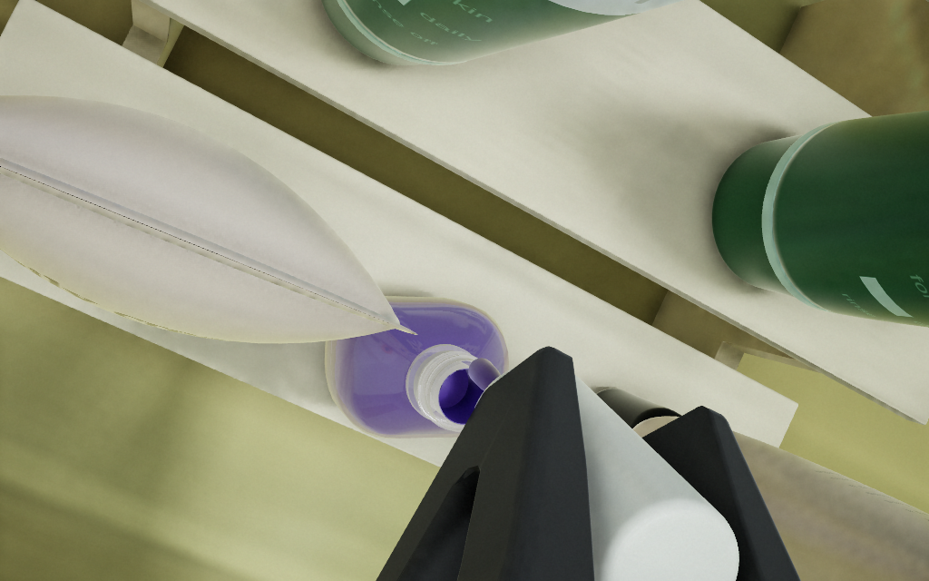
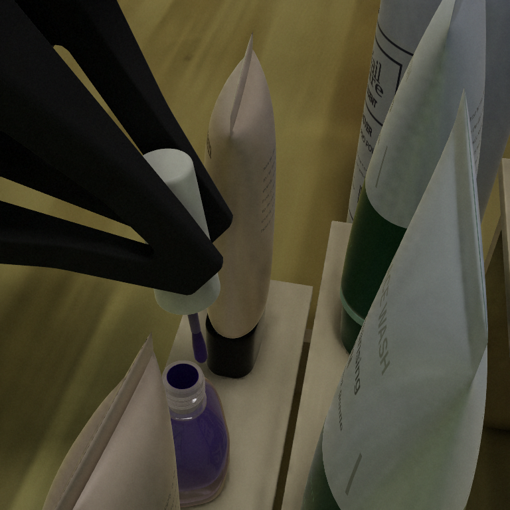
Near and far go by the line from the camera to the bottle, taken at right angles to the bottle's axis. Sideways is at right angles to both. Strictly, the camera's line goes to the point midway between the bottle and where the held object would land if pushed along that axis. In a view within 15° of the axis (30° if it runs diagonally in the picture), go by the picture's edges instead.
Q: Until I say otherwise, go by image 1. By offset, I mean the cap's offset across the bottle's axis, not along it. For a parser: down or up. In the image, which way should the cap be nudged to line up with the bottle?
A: down

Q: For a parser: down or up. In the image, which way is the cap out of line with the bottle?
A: up

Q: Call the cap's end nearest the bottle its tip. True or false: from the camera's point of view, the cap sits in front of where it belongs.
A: True

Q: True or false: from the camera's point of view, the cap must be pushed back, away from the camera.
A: True

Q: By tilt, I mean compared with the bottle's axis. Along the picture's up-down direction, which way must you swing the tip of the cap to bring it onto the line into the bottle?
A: Downward

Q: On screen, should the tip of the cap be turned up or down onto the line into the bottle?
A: down

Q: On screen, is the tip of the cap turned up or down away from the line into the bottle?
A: up
